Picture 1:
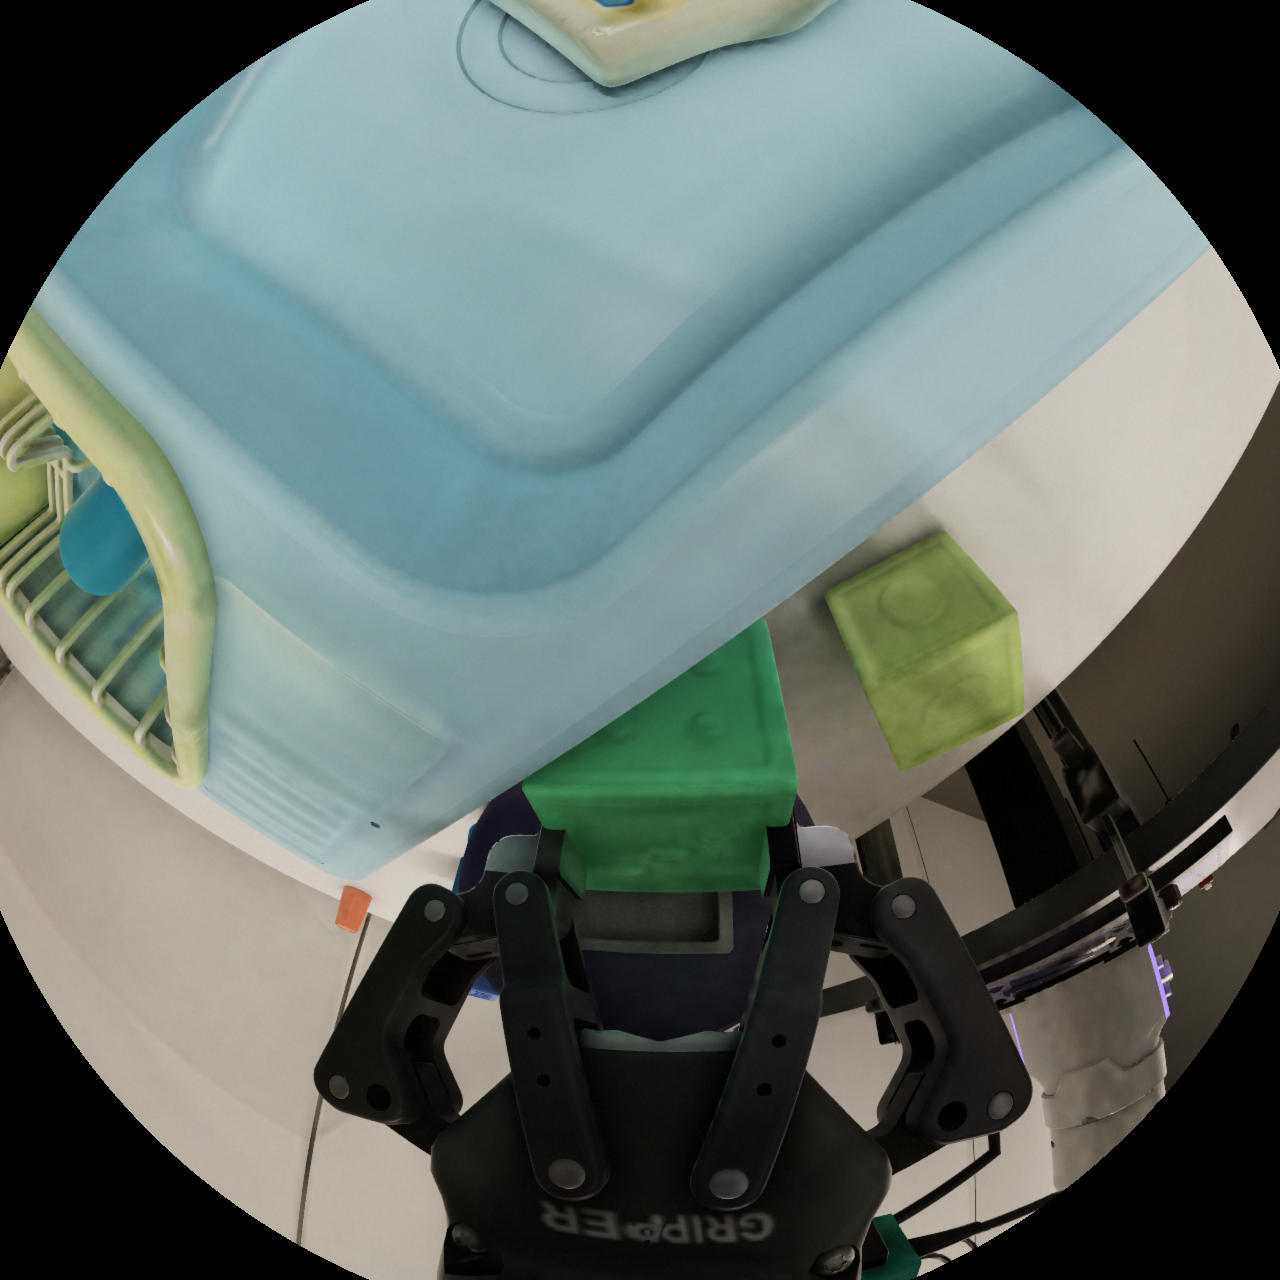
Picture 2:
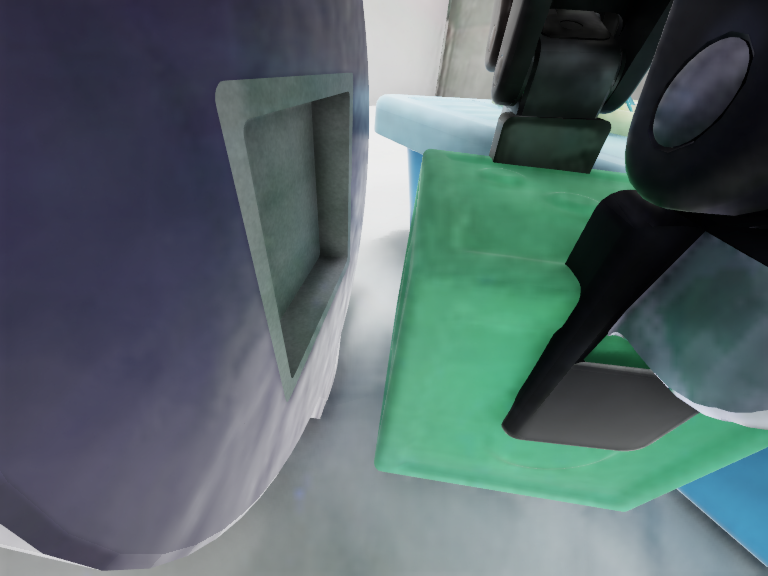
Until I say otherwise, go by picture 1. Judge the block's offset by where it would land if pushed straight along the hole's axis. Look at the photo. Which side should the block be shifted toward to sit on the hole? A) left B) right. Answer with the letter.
A
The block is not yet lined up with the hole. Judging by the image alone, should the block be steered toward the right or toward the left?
Toward the left
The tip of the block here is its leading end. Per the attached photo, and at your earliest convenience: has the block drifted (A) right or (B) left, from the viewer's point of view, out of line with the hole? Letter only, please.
A
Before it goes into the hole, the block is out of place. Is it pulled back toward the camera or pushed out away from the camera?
Pushed out
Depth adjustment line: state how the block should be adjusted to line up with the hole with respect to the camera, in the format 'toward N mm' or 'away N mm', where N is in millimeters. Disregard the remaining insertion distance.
toward 4.1 mm
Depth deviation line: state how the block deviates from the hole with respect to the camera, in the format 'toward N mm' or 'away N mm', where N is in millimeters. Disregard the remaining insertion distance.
away 4.1 mm
